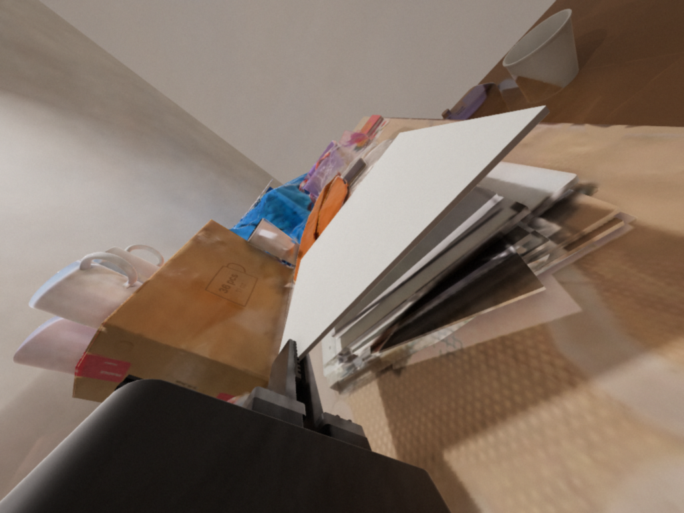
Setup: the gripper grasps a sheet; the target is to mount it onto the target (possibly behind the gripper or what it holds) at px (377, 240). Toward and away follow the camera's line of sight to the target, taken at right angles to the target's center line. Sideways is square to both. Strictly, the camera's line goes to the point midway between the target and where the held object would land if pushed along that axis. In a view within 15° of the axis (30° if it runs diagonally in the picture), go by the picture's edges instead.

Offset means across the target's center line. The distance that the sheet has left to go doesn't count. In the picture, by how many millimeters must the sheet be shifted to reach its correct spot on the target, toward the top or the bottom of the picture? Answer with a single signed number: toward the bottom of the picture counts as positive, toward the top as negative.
-7.9 mm
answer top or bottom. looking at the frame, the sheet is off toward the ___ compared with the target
bottom
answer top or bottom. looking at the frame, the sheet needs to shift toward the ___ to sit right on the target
top
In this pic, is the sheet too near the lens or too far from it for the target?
Too near
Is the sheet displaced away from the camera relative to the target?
No
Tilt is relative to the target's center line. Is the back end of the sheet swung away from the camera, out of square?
Yes
